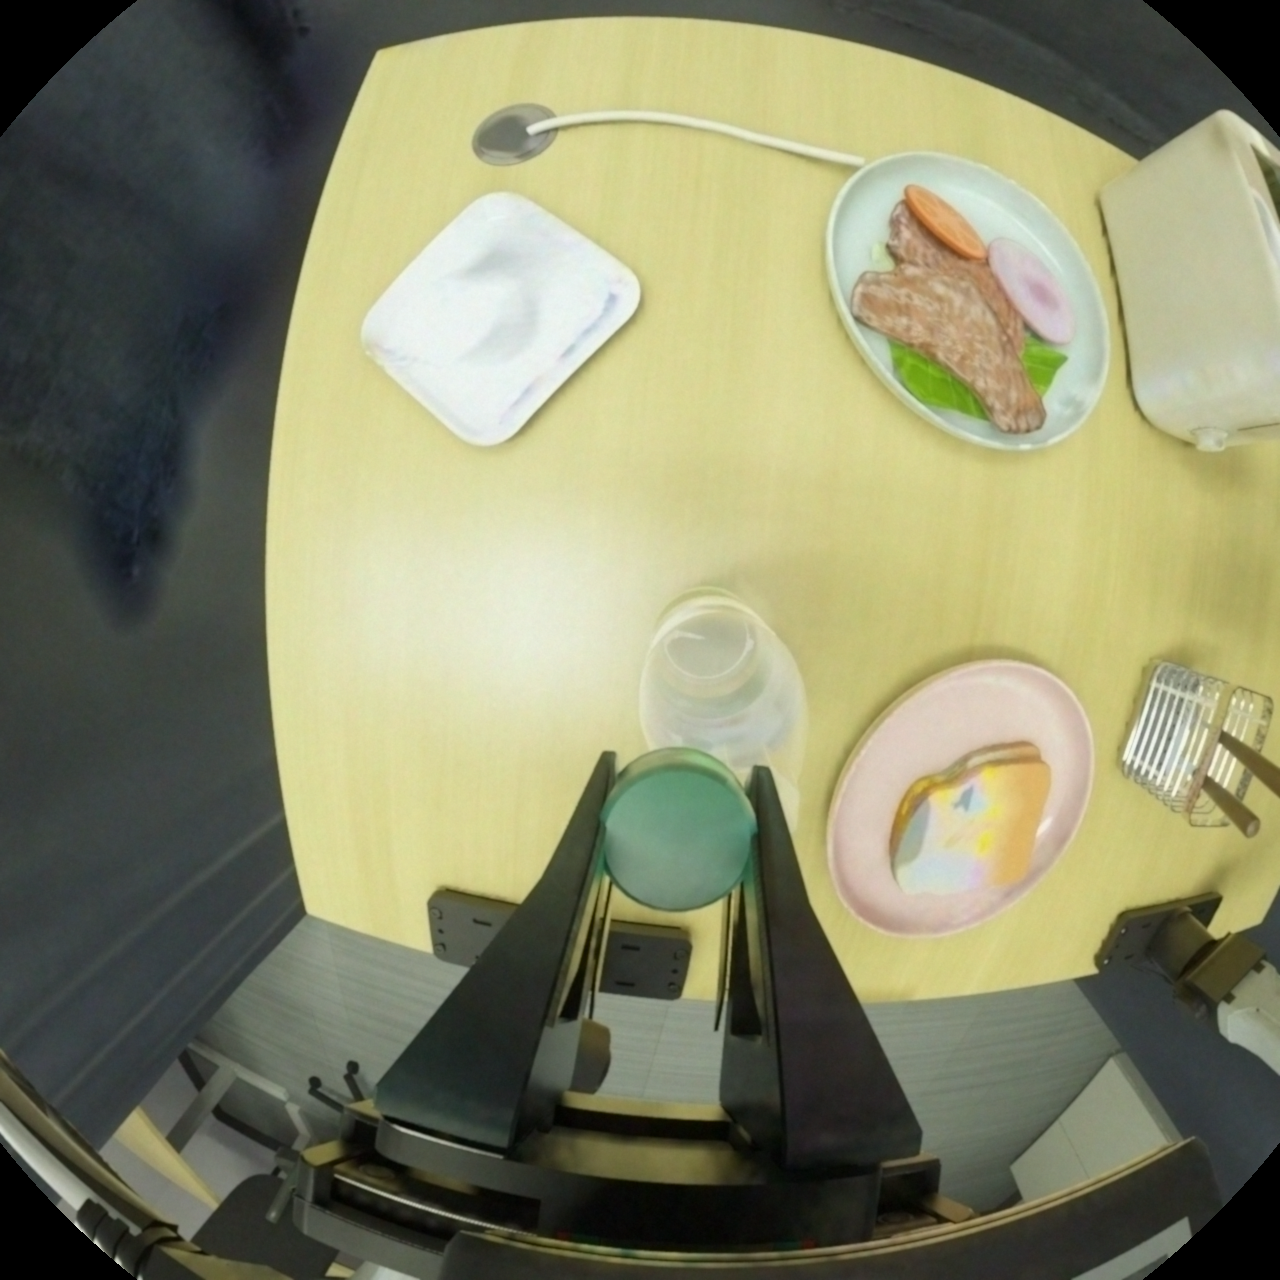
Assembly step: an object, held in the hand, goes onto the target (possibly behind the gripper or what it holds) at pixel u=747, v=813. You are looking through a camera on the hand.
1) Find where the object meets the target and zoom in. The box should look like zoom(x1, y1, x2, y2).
zoom(540, 720, 920, 1100)
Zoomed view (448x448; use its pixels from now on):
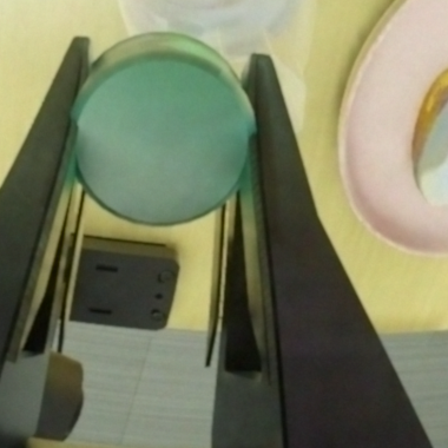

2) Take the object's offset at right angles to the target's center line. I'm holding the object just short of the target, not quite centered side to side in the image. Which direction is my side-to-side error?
Leftward.

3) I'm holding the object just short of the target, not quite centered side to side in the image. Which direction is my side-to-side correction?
Rightward.

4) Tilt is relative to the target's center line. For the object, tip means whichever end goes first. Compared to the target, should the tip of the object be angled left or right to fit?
Right.

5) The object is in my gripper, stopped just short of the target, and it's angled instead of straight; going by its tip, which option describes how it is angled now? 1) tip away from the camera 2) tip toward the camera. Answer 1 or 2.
1

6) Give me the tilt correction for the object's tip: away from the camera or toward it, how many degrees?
Toward the camera, 15°

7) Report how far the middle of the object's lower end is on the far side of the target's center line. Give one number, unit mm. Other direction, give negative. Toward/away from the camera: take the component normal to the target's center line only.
-4

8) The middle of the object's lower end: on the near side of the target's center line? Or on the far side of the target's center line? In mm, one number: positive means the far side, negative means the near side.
-4
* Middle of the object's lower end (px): [160, 116]
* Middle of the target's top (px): [244, 109]
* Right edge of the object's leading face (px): [246, 105]
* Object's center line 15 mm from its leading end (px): [161, 138]
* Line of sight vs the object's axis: 14°
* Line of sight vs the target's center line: 30°
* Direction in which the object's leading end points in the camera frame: [0.04, 0.07, 1.00]
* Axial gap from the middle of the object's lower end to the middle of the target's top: 6 mm
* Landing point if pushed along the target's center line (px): [160, 101]
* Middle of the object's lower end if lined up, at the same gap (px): [248, 124]
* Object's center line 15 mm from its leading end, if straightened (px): [159, 160]
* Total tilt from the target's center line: 15°
